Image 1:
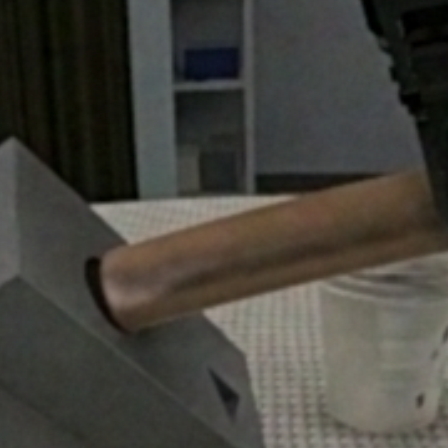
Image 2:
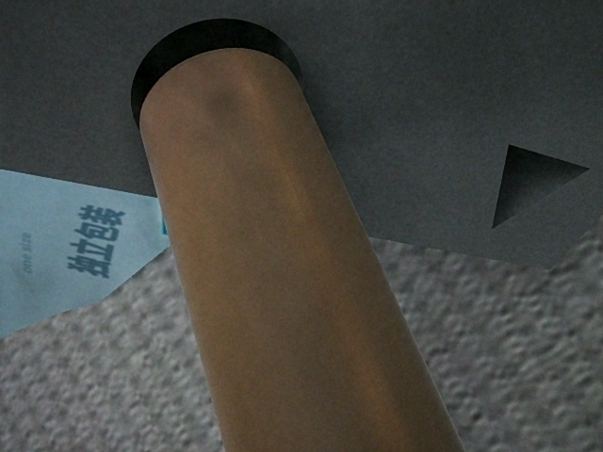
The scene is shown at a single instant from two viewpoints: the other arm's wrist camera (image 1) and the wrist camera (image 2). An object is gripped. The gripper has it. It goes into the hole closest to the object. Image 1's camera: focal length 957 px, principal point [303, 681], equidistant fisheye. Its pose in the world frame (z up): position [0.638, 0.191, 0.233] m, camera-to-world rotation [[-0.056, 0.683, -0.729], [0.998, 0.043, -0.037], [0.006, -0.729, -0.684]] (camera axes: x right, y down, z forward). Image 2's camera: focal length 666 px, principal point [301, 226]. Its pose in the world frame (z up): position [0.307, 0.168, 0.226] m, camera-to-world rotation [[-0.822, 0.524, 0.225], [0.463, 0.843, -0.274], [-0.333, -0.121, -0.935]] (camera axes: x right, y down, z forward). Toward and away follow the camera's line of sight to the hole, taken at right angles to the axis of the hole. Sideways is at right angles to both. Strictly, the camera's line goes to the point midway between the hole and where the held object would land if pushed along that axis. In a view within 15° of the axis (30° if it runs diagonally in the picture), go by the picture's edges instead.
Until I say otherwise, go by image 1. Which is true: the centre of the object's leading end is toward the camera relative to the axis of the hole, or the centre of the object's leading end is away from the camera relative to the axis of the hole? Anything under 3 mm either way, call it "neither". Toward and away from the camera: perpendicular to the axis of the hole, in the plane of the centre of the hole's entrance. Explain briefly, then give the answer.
Image 1: leading end at [117, 292], hole at [111, 296]
Image 2: leading end at [219, 108], hole at [219, 99]
Let g be the gap along the axis, d the offset away from image 1's camera, and s the offset downward in image 1
s ≈ -0.2 mm
In image 1 it looks 2.5 mm out along the axis: 0.93 g + 0.37 d = 2.5
In image 2 it looks -0.4 mm across the axis (right is positive): 0.98 d + 0.21 s = -0.4
Solving: g = 2.8 mm, d = -0.4 mm
=> neither

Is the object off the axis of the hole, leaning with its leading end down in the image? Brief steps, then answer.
Leading end at [117, 292]
50 mm back along its center line: [257, 251]
If it were straight, that would be at [245, 222]
The difference has a component of 31.6 px down in the image
At about 3.02 px/mm, that's 31.6 / 3.02 = 10.5 mm
Its rear end leans asin(10.5 / 50) = 12° that way, so its leading end points up in the image
=> No
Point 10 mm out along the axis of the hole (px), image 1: [135, 282]
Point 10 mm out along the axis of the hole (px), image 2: [229, 131]
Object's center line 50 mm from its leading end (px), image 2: [310, 362]
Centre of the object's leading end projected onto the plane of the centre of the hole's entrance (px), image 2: [217, 99]
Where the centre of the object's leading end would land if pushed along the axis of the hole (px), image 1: [110, 295]

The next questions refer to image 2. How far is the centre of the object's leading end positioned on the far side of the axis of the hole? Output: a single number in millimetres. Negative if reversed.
-0.1

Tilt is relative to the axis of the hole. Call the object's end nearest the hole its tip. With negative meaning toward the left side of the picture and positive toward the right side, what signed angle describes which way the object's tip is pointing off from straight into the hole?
-3°
